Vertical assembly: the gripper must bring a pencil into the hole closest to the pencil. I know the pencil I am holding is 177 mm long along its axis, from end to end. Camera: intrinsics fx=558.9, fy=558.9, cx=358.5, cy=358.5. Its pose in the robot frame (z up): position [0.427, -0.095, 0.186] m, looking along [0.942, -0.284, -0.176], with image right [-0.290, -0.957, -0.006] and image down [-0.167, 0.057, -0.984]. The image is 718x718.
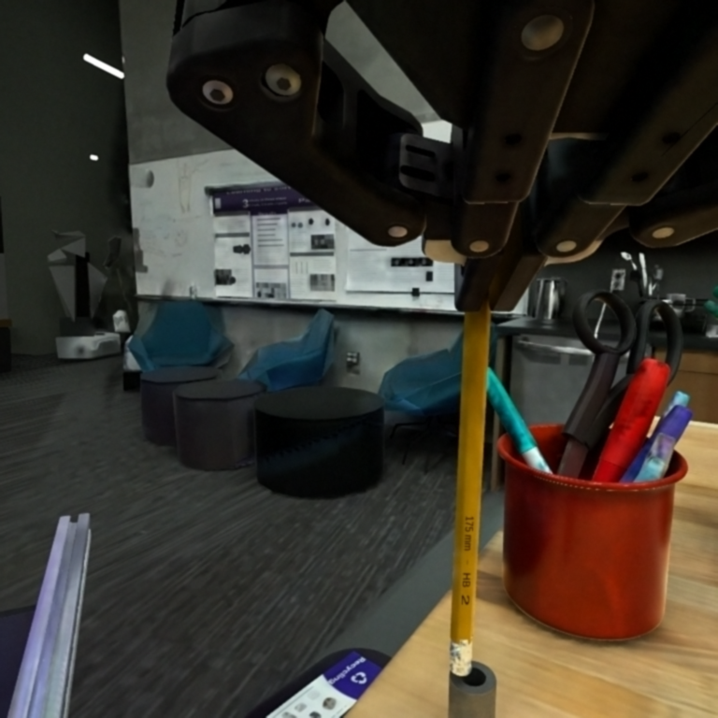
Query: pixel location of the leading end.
(460, 667)
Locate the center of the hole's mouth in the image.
(472, 676)
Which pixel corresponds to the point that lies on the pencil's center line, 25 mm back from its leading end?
(463, 604)
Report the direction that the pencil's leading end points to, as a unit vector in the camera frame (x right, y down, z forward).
[0.00, 0.98, 0.20]
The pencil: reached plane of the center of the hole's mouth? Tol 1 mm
No
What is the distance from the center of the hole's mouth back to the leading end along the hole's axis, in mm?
4.0
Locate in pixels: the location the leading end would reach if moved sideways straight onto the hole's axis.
(473, 666)
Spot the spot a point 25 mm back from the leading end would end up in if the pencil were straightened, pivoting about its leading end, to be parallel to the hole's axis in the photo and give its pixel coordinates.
(462, 603)
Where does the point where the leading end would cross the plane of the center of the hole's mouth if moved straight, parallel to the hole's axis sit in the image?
(460, 678)
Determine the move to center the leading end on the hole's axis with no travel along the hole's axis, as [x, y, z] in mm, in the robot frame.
[-0.7, -4.6, 0.0]
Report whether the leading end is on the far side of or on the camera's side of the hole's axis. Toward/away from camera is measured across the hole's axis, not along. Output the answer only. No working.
Camera's side
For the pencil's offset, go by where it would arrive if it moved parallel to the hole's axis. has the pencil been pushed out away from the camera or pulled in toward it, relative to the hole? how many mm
pulled in toward the camera, 1.6 mm
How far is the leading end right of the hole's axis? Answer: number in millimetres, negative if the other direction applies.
-4.3
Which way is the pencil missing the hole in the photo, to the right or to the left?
It's missing it to the left.
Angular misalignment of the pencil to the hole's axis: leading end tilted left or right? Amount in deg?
0.9° left
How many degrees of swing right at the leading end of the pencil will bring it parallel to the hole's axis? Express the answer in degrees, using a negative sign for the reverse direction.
0.9
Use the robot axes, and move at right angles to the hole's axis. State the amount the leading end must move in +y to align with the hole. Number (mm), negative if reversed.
-4.6
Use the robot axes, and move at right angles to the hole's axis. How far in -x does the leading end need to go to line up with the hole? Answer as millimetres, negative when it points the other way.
0.7
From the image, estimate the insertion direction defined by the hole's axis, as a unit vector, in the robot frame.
[0.00, 0.00, -1.00]
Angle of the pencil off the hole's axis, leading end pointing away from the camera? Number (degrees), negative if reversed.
1.3
